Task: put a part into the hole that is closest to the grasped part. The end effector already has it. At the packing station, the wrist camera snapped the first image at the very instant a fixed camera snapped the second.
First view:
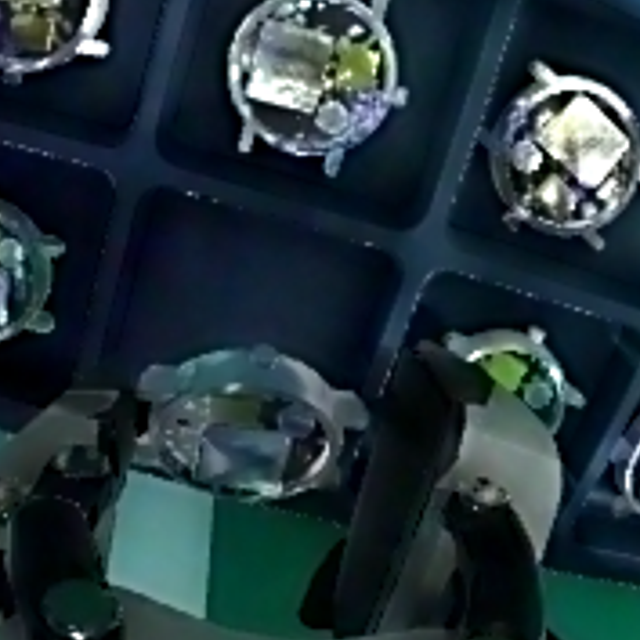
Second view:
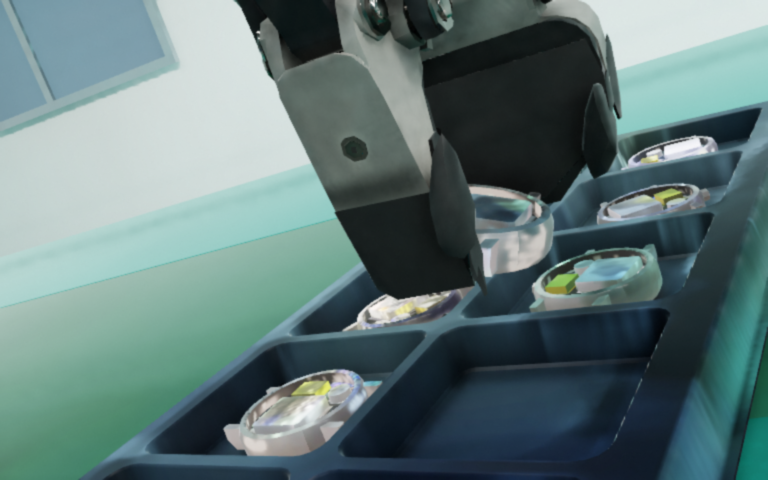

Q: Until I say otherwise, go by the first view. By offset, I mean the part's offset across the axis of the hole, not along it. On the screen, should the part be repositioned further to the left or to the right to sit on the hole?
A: It should be repositioned further to the left.

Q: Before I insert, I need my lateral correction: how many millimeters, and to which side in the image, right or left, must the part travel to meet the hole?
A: 2.8 mm, left

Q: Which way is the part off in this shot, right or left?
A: It's off to the right.

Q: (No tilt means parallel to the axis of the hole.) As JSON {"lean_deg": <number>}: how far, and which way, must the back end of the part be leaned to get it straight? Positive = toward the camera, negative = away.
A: {"lean_deg": 21}
